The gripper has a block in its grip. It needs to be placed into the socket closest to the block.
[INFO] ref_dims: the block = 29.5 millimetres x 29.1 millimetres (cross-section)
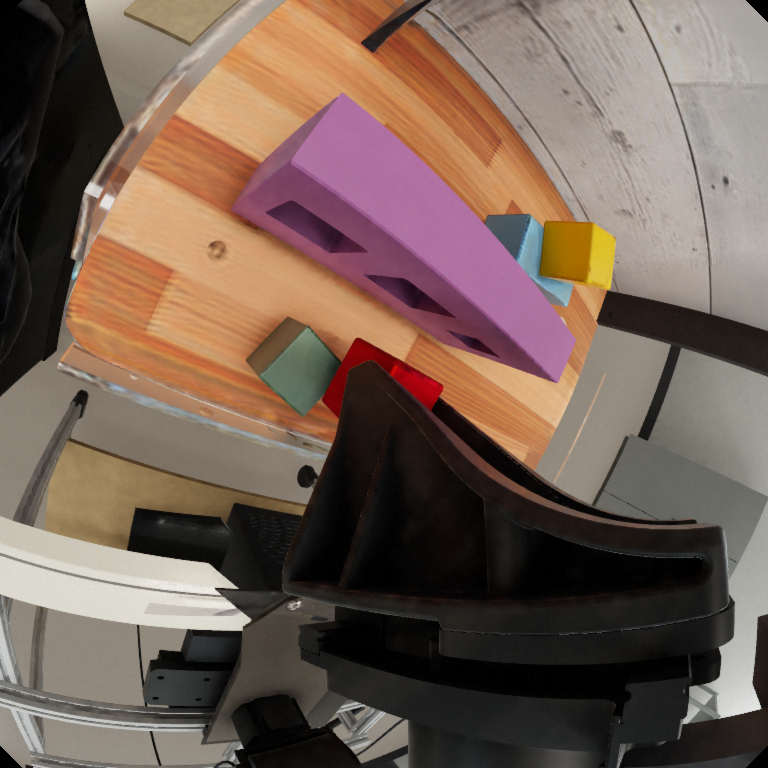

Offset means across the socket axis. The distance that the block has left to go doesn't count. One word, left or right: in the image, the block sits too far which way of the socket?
right
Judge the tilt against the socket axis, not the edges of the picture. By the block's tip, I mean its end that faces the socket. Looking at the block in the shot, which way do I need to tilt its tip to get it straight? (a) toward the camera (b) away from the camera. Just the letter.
b
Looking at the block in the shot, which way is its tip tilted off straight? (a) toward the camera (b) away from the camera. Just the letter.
a
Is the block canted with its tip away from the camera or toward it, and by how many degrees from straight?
Tip toward the camera, 4°
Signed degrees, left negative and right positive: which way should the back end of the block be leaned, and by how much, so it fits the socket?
+2°
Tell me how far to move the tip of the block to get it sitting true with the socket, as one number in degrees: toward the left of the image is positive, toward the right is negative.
2°
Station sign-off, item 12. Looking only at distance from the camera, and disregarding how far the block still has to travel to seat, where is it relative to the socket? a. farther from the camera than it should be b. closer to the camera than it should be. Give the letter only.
b
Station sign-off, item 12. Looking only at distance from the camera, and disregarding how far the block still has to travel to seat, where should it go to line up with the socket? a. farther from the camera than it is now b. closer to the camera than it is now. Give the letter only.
a
